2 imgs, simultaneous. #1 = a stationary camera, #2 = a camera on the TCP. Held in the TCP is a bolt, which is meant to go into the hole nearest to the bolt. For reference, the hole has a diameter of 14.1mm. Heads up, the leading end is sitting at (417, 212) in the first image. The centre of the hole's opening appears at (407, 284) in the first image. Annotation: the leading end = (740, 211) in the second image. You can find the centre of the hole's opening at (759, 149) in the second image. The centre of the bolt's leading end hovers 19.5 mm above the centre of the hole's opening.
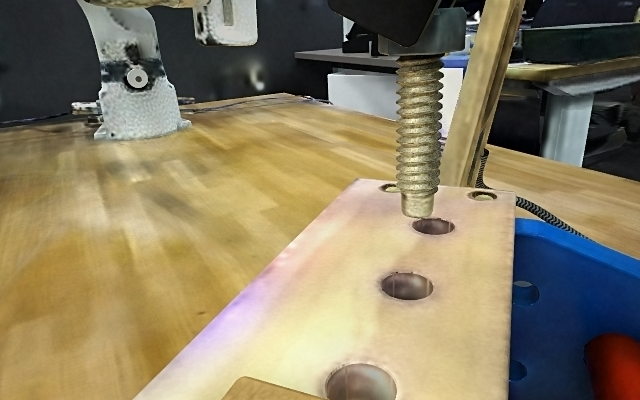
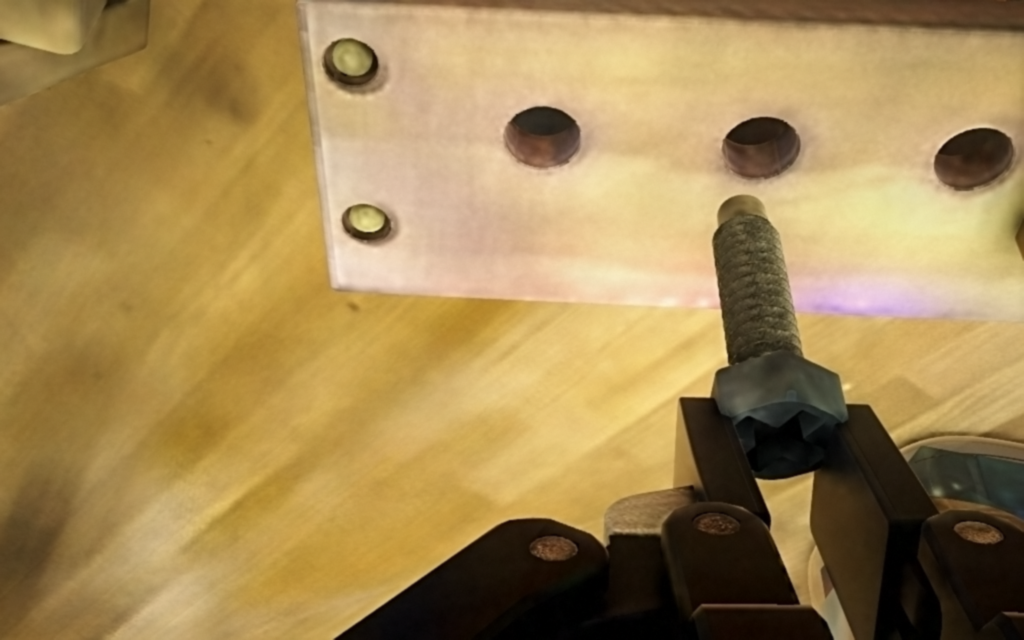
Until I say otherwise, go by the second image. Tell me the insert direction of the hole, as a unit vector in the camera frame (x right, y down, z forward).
[0.04, -0.72, 0.70]
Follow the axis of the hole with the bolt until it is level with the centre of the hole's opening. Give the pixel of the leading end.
(730, 143)
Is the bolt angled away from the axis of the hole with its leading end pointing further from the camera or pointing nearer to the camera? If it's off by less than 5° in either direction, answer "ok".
ok
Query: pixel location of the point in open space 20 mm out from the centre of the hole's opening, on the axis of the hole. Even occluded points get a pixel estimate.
(772, 218)
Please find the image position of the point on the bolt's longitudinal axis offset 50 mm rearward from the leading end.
(777, 437)
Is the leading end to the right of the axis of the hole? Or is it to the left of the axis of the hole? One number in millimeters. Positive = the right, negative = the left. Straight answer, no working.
-5.1
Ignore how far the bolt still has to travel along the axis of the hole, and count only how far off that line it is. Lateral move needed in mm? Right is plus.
5.1 mm
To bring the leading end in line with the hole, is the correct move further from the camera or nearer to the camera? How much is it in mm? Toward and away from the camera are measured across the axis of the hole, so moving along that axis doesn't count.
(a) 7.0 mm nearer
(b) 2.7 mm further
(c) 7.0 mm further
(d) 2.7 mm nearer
b
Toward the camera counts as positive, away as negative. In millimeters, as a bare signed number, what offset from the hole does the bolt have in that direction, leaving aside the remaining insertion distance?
2.7
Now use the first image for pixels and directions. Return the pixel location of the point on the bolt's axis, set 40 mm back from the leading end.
(419, 59)
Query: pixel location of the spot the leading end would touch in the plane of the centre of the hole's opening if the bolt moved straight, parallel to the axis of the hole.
(415, 275)
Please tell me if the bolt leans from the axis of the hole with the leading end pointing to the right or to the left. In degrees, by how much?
right, 1°
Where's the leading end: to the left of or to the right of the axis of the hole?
right
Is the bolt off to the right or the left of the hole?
It's off to the right.
